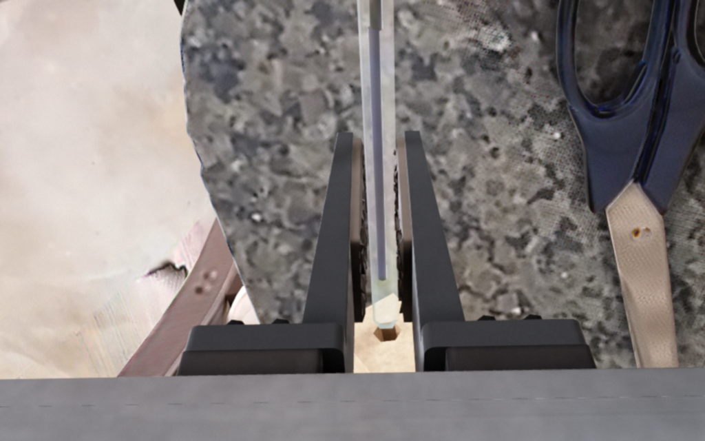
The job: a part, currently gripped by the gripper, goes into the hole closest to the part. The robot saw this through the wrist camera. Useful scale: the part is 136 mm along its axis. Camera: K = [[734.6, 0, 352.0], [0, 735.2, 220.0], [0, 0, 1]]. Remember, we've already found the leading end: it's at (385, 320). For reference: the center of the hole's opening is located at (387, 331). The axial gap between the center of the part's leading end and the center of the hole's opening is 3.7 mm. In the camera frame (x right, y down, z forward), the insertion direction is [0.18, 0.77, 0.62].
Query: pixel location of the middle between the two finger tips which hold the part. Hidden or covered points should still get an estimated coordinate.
(379, 175)

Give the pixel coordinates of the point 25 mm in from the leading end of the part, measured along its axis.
(383, 266)

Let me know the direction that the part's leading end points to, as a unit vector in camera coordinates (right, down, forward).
[0.05, 0.74, 0.67]

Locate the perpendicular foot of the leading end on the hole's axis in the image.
(385, 323)

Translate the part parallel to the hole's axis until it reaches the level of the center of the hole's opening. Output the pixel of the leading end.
(387, 328)

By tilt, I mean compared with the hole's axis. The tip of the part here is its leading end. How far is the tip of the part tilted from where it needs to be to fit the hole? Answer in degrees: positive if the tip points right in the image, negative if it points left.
-7°

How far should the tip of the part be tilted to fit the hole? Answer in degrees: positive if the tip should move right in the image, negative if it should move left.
+7°

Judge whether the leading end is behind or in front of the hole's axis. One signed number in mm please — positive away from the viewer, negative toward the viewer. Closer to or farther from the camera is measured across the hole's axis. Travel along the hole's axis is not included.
1

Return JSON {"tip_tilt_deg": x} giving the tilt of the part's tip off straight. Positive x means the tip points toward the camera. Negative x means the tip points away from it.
{"tip_tilt_deg": -5}
